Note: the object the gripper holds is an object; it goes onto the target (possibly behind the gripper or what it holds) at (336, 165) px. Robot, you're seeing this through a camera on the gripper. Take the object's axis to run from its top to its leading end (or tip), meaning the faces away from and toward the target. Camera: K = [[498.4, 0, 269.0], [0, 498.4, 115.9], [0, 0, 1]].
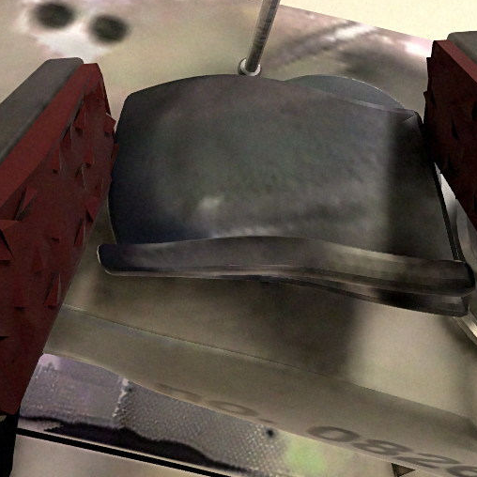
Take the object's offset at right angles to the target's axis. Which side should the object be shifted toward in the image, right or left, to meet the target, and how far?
Right, 13.4 mm
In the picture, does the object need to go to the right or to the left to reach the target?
It needs to go to the right.
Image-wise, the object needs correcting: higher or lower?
Higher
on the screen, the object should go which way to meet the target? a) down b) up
b
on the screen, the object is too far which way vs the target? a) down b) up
a
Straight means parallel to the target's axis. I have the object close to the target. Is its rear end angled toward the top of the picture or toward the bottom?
Top
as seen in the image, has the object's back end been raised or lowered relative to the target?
it's been raised.
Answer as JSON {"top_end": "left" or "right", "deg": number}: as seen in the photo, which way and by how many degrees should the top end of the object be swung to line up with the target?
{"top_end": "right", "deg": 12}
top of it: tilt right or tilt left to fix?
right
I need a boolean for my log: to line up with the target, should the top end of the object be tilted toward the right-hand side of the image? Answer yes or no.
yes
